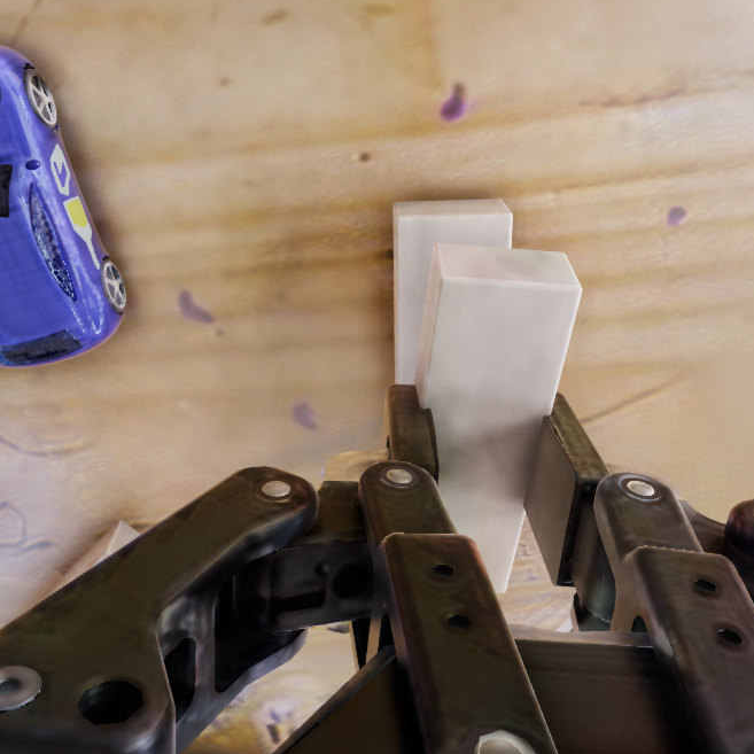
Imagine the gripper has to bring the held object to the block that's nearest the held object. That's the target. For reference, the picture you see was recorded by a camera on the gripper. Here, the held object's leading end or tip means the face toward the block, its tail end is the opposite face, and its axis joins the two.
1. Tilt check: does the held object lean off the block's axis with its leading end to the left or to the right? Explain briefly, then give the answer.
Leading end at [468, 411]
10 mm back along its center line: [474, 441]
If it were straight, that would be at [475, 434]
The difference has a component of 2.6 px to the left
At about 5.12 px/mm, that's 2.6 / 5.12 = 0.5 mm
Its tail end leans asin(0.5 / 10) = 3° that way, so its leading end points to the right
Answer: right

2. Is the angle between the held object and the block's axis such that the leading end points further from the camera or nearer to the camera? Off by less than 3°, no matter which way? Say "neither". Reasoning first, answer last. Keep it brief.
If it were straight, the held object would be seen about 27° from end-on
It's seen about 37° from end-on
Its tail end leans 37 - 27 = 10° further from the camera, so its leading end points nearer to the camera
Answer: nearer

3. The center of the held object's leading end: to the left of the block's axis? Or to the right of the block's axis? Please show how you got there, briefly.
Leading end at [468, 411], block at [451, 379]
Gap along the axis ≈ 16.9 mm
Pushed straight on, it lands at [459, 378]
Its miss has a component of 7.6 px to the right
Scale that way ≈ 4.46 px/mm
Offset = 7.6 / 4.46 = 1.7 mm
Answer: right

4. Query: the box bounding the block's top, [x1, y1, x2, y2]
[394, 212, 515, 521]

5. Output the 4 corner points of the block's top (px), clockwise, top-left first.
[394, 216], [515, 212], [500, 519], [396, 521]

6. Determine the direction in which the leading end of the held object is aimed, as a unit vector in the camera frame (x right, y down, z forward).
[0.01, -0.54, 0.84]

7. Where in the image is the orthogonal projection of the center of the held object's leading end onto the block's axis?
[460, 412]
